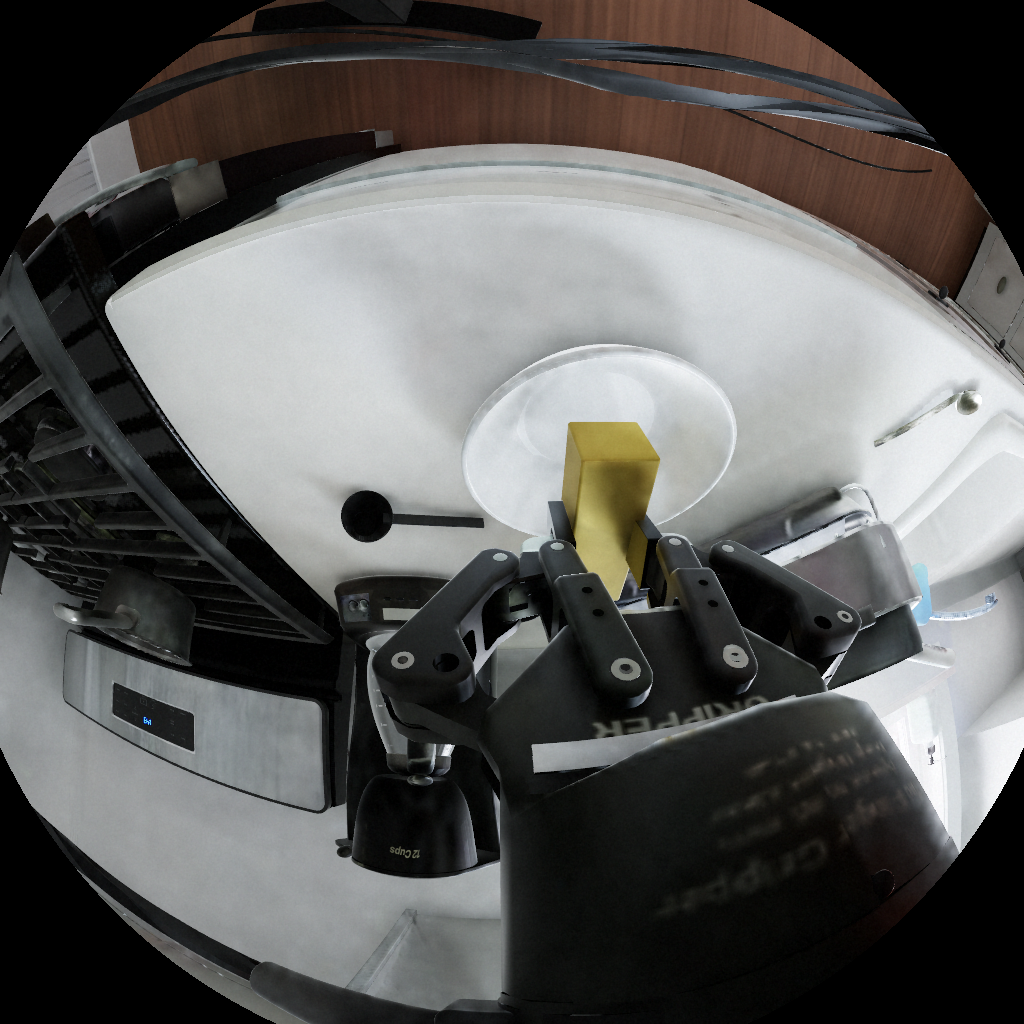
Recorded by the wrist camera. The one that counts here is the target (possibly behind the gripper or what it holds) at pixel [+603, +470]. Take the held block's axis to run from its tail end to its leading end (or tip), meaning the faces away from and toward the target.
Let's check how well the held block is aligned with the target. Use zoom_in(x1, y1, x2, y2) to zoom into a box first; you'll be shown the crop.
zoom_in(390, 160, 850, 620)
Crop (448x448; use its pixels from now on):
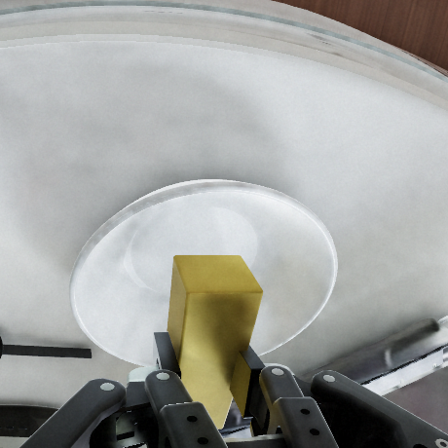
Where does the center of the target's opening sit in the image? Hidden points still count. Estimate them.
(207, 302)
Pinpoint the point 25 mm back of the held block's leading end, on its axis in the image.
(206, 371)
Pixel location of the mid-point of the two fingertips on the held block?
(195, 352)
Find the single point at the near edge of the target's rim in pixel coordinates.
(187, 195)
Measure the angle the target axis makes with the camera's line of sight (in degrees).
51 deg
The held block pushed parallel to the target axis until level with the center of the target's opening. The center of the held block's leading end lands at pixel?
(191, 305)
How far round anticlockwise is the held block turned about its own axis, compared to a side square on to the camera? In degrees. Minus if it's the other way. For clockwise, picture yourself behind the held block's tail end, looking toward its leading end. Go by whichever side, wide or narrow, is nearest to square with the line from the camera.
-18
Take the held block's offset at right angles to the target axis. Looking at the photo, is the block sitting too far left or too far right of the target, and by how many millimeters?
Too far left, 8.0 mm
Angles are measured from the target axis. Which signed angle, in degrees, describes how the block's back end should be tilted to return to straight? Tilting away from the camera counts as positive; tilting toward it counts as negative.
+13°
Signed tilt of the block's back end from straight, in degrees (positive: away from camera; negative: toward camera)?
-13°
